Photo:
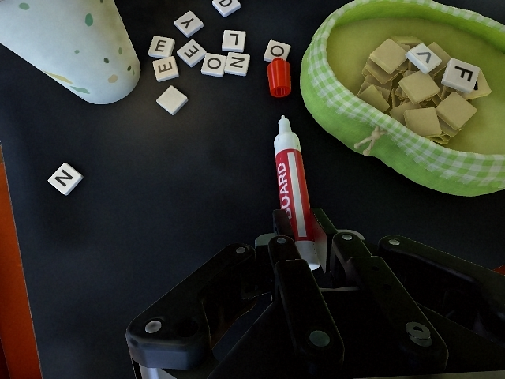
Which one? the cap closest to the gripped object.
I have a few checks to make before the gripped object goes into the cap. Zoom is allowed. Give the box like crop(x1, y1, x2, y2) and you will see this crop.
crop(220, 60, 320, 160)
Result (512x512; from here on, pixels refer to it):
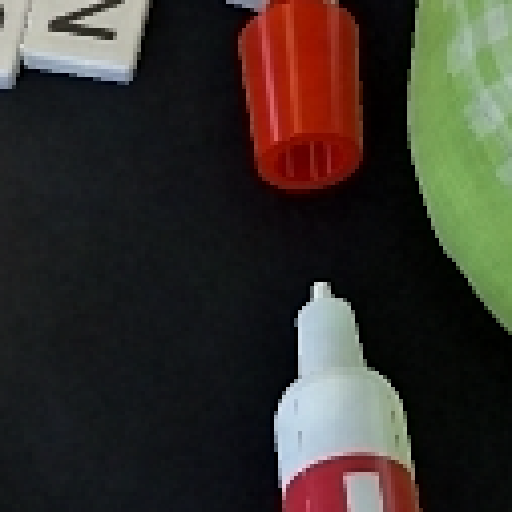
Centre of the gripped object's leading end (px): (320, 285)
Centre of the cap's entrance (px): (309, 162)
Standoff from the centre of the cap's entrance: 22.7 mm
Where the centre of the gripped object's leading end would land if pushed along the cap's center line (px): (308, 149)
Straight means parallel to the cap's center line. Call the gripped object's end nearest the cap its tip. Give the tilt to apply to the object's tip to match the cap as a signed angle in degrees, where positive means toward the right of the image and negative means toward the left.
+2°
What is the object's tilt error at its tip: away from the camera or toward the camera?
The tip is off by 16° away from the camera.
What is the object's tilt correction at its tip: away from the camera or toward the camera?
The tip needs 16° toward the camera.
